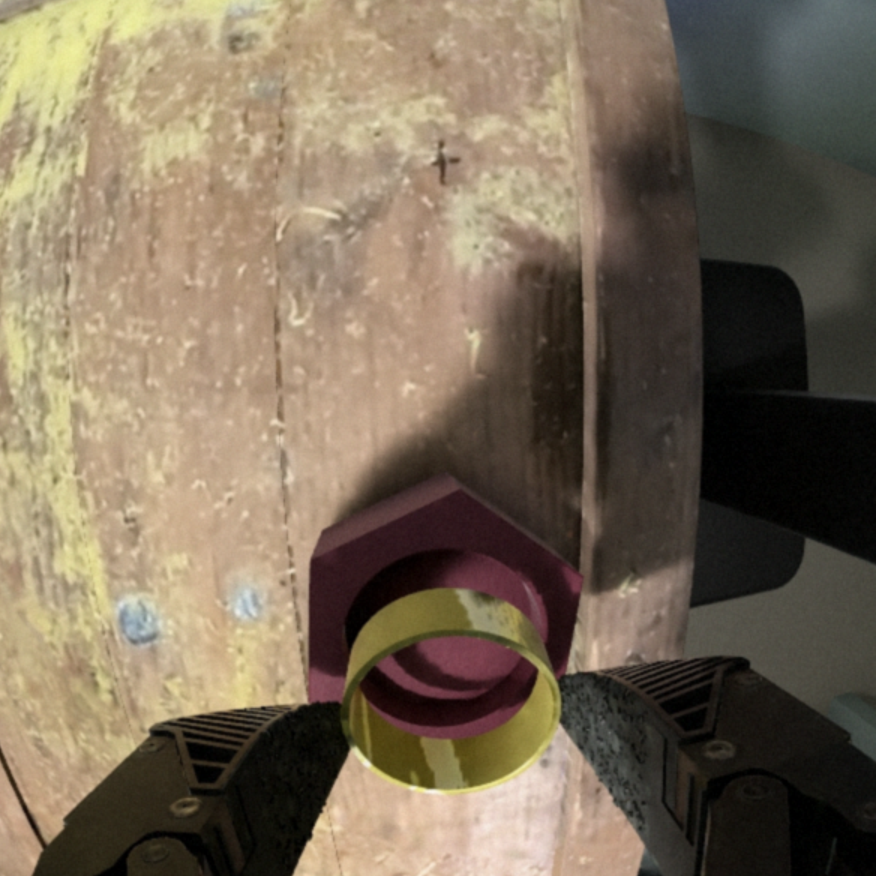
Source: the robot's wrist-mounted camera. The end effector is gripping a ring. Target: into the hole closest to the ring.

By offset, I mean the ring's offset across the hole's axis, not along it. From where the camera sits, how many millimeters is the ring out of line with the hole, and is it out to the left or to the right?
1 mm, to the left

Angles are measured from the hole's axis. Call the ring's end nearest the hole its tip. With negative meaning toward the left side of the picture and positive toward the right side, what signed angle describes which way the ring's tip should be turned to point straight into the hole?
-6°

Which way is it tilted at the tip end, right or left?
right

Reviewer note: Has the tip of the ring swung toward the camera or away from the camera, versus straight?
The tip has swung 7° toward the camera.

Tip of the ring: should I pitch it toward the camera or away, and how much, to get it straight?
Away, 7°

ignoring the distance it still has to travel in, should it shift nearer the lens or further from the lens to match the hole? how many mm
nearer the lens, 2 mm

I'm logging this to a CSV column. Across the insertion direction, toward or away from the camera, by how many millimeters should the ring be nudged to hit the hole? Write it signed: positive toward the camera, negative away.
2

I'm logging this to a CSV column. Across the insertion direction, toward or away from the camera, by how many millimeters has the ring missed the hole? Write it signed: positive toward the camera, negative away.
-2
